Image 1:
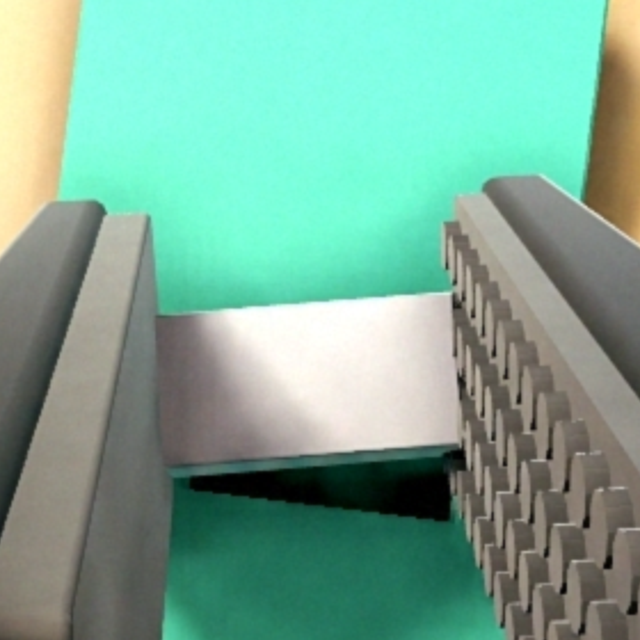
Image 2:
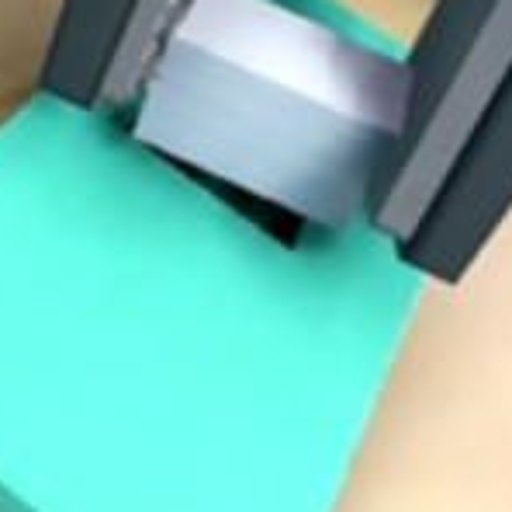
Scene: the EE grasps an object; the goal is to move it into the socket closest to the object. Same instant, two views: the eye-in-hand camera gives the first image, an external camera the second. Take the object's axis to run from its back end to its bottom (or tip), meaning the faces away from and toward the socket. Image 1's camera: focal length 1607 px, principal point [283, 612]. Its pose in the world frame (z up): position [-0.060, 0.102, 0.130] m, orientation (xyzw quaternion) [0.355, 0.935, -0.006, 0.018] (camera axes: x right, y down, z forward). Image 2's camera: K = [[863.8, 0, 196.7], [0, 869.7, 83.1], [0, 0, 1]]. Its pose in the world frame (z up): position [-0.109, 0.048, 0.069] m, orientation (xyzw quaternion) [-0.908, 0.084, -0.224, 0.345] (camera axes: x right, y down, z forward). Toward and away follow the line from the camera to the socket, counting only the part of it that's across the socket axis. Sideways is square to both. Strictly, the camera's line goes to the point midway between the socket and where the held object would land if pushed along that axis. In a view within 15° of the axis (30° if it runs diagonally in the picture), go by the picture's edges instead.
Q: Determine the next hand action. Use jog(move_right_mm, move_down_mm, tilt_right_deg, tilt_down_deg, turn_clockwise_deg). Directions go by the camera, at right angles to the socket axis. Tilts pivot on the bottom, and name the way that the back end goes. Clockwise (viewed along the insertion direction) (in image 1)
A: jog(1.7, 2.1, -3, -2, 12)
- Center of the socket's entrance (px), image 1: [325, 433]
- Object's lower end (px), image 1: [301, 397]
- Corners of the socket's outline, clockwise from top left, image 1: [196, 345], [472, 378], [454, 522], [178, 488]
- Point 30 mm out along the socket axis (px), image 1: [318, 375]
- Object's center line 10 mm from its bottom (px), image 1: [305, 383]
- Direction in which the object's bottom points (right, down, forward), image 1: [-0.02, -0.04, 1.00]
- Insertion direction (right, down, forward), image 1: [0.04, 0.00, 1.00]
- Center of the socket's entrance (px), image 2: [224, 152]
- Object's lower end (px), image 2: [249, 147]
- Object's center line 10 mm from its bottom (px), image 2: [291, 67]
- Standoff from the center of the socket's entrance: 4 mm
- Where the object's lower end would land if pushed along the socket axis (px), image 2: [232, 175]
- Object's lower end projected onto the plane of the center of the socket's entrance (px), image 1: [302, 405]
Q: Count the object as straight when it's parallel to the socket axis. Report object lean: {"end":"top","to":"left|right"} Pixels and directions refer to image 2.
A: {"end":"top","to":"left"}
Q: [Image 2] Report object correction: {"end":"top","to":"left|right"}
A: {"end":"top","to":"right"}
